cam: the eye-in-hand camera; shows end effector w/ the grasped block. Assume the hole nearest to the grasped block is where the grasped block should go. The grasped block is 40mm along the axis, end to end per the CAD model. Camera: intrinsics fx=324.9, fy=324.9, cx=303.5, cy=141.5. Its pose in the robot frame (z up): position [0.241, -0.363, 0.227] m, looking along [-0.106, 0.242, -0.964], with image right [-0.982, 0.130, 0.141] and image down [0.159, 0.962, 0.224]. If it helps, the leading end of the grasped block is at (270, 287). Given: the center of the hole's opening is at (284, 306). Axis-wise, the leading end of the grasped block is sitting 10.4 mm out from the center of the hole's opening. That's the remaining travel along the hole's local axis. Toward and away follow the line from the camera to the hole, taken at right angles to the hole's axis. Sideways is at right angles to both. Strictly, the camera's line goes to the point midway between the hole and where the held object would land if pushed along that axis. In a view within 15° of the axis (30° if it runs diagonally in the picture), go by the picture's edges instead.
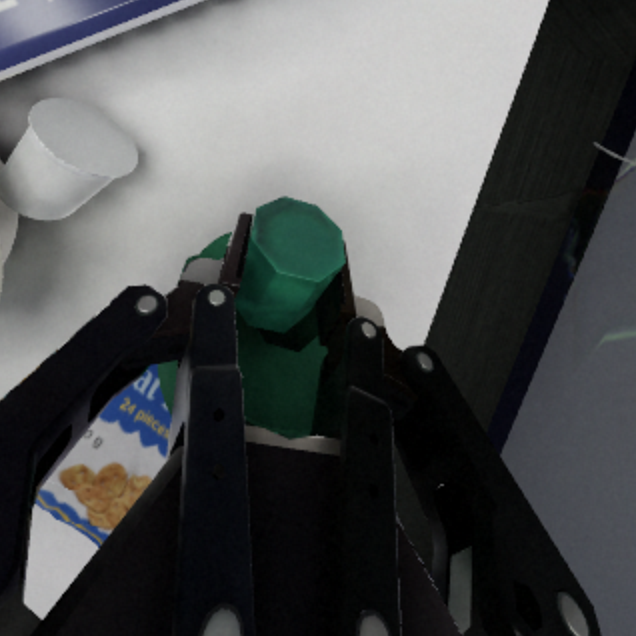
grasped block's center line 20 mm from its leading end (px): (284, 261)
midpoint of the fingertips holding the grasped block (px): (286, 239)
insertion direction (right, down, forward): [-0.47, 0.78, 0.42]
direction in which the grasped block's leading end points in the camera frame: [-0.34, 0.78, 0.53]
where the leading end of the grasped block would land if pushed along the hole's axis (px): (261, 300)

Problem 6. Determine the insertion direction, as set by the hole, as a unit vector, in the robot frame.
[0.54, 0.79, -0.30]

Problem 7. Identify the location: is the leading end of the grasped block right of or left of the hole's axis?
left

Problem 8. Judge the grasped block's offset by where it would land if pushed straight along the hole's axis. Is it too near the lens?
Yes

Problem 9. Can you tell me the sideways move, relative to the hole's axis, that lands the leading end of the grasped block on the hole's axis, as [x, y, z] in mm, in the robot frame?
[-10.0, 6.4, -1.0]

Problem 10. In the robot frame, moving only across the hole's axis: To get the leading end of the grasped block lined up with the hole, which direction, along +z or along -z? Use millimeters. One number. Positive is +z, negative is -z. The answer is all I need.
-1.0

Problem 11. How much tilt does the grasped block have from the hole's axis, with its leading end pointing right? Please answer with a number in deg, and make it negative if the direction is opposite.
+5

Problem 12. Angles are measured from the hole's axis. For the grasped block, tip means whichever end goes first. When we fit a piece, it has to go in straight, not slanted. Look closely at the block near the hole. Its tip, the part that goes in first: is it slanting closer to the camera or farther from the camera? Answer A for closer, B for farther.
B
